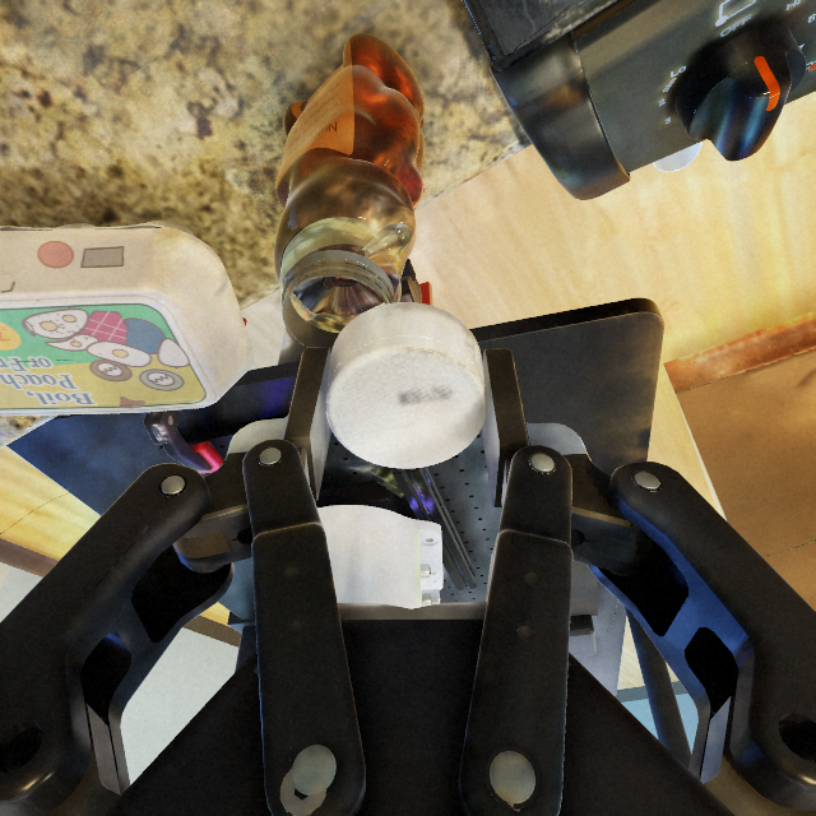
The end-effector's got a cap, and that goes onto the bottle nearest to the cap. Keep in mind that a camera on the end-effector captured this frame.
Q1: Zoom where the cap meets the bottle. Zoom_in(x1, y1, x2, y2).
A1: zoom_in(200, 130, 650, 580)
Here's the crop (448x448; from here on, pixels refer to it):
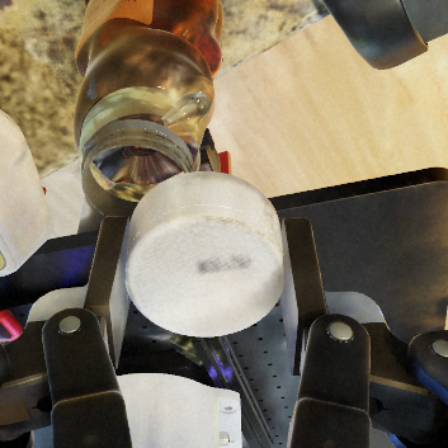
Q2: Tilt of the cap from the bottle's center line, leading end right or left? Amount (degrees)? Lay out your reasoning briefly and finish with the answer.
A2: Leading end at [204, 237]
10 mm back along its center line: [205, 260]
If it were straight, that would be at [205, 265]
The difference has a component of 0.6 px left
At about 3.85 px/mm, that's 0.6 / 3.85 = 0.2 mm
Its tail end leans asin(0.2 / 10) = 1° that way, so its leading end points right
So: 1 deg right
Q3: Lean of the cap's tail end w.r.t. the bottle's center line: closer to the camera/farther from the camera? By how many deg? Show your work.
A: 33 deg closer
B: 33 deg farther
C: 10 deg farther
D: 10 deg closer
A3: If it were straight, the cap would be seen about 46° from end-on
It's seen about 36° from end-on
Its tail end leans 46 - 36 = 10° closer to the camera, so its leading end points farther from the camera
So: D
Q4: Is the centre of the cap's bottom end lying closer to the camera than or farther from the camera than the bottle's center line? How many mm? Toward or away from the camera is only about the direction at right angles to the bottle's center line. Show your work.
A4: Leading end at [204, 237], bottle at [136, 187]
Gap along the axis ≈ 24.7 mm
Pushed straight on, it lands at [204, 177]
Its miss has a component of 14.9 px closer to the camera
Scale that way ≈ 2.53 px/mm
Offset = 14.9 / 2.53 = 5.9 mm
So: 5.9 mm closer
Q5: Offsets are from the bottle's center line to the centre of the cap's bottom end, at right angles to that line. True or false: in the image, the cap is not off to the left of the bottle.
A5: True
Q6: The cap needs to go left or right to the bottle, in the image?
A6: Left
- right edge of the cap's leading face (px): [279, 241]
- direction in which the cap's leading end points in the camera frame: [-0.01, -0.64, 0.77]
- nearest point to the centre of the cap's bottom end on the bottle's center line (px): [130, 247]
